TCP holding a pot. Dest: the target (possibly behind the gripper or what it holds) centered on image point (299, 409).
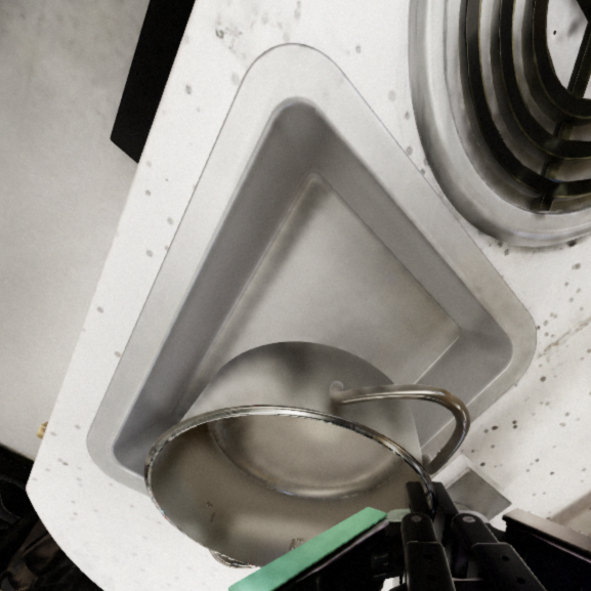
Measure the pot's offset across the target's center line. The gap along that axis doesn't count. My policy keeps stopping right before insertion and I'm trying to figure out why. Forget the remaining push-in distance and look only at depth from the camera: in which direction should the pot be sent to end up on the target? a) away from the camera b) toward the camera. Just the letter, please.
b
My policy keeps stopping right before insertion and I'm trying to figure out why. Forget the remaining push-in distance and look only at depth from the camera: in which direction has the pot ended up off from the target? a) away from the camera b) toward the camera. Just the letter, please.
a
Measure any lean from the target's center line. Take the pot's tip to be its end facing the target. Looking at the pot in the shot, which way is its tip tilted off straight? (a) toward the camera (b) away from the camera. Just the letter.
a
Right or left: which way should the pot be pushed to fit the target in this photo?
It should be pushed to the left.
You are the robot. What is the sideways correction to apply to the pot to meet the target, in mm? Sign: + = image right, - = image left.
-11.6 mm
